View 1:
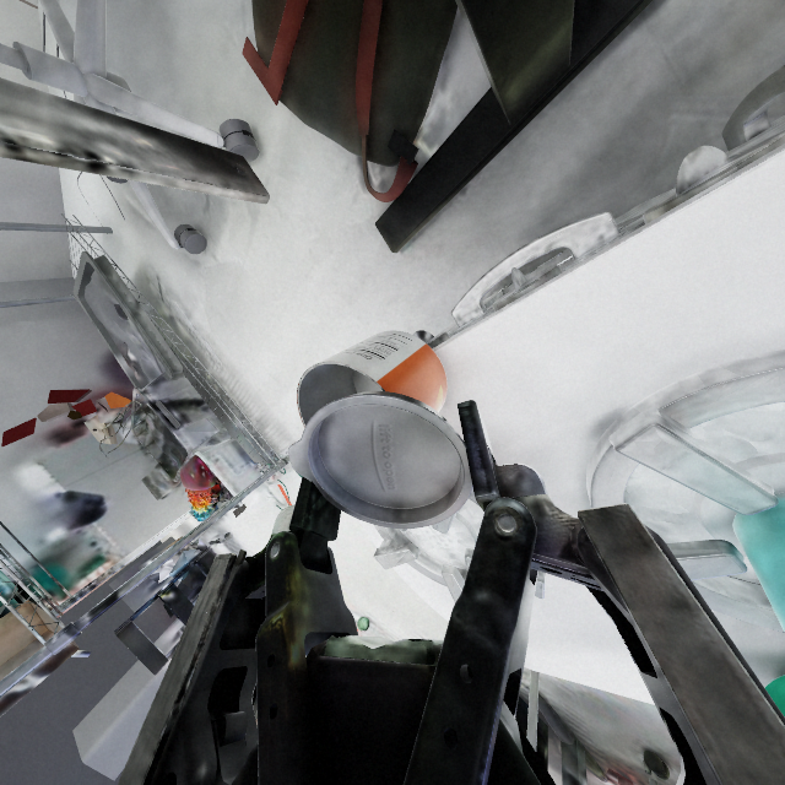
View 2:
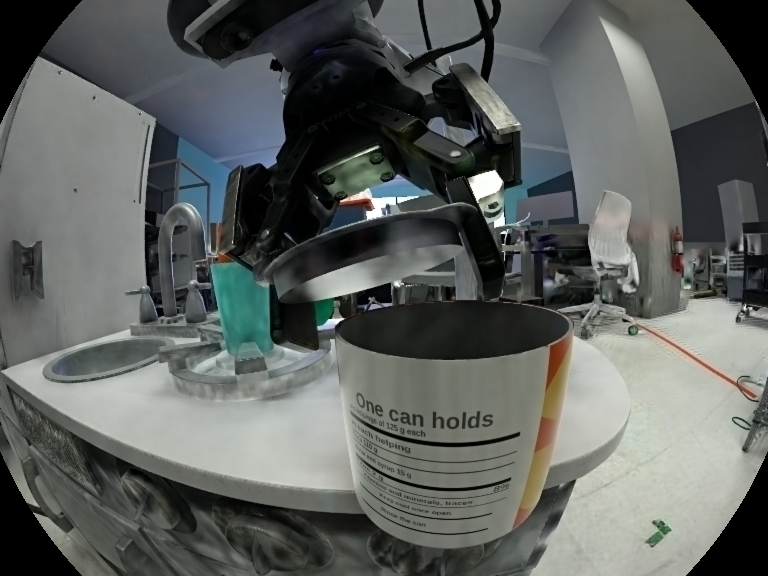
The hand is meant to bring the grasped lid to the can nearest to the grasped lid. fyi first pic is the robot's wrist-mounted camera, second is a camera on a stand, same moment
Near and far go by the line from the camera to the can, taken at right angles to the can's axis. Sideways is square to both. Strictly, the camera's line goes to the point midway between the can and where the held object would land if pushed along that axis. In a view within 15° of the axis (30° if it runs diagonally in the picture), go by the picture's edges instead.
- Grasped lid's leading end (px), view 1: (386,457)
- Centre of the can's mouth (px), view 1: (347,424)
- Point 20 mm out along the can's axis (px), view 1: (319,449)
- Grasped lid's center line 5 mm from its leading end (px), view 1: (384,466)
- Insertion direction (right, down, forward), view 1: [0.46, -0.43, 0.77]
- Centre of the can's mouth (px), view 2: (453,320)
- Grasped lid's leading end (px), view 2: (372,277)
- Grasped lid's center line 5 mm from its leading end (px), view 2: (368,263)
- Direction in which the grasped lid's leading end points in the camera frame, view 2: [0.28, 0.96, -0.09]
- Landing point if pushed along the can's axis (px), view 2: (374,314)
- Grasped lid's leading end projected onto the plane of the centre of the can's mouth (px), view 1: (399,440)
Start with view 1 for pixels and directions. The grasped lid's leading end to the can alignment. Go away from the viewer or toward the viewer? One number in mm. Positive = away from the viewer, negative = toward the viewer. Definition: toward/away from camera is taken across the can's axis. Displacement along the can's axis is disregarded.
+16.7
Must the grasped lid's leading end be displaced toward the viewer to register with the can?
No
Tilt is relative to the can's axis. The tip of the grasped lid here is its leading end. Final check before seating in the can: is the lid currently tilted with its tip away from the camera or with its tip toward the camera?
It is tilted with its tip 10° away from the camera.
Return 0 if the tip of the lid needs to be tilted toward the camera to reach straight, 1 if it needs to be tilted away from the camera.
0
